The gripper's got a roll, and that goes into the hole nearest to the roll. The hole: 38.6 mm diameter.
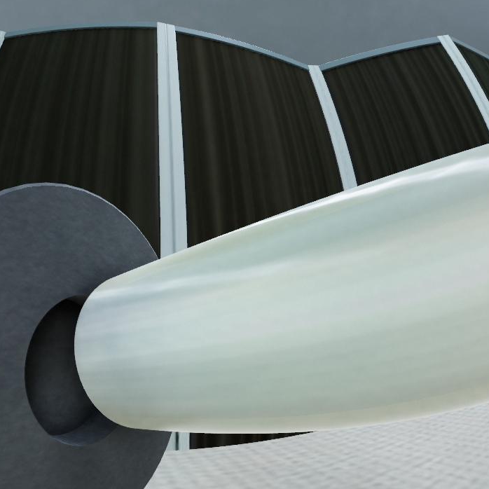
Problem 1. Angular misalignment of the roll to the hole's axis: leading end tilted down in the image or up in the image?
down

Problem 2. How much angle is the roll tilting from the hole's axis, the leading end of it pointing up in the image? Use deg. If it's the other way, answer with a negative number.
-7

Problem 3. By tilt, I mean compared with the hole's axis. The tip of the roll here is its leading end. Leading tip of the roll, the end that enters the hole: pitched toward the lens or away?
Away

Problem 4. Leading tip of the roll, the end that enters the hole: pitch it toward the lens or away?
Toward the lens

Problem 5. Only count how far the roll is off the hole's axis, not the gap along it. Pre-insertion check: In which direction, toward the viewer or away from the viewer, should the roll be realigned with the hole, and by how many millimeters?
Toward the viewer, 6.2 mm

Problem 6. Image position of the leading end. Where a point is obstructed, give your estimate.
x=134, y=351

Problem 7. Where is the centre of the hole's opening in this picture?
x=89, y=371

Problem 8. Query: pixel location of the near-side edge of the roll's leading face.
x=70, y=345

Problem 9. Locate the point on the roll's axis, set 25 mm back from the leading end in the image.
x=221, y=337

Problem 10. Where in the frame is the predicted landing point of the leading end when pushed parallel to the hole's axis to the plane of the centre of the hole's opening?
x=108, y=350
